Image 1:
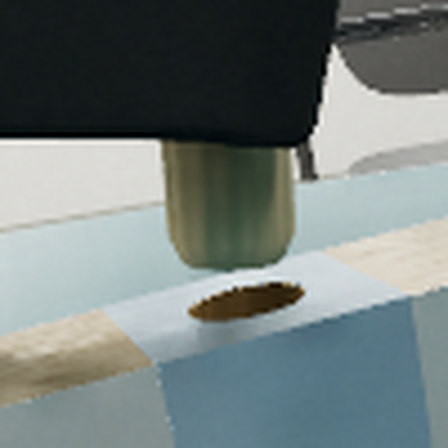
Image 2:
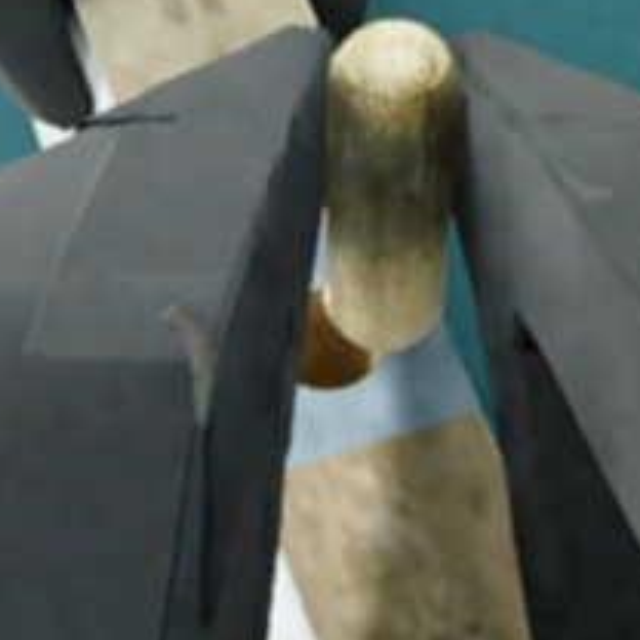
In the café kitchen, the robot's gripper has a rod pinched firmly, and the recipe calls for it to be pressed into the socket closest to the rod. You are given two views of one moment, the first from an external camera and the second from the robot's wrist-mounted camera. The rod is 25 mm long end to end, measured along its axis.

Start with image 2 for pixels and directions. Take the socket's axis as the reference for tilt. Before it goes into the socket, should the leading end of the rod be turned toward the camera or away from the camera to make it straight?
away
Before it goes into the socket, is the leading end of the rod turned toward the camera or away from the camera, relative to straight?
toward
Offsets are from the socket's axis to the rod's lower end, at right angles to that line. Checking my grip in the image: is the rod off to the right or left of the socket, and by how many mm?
Right, 3.8 mm
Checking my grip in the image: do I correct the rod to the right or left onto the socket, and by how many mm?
Left, 3.8 mm
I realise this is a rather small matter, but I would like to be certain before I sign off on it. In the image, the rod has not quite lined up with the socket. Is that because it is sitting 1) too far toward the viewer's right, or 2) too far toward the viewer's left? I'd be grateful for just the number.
1
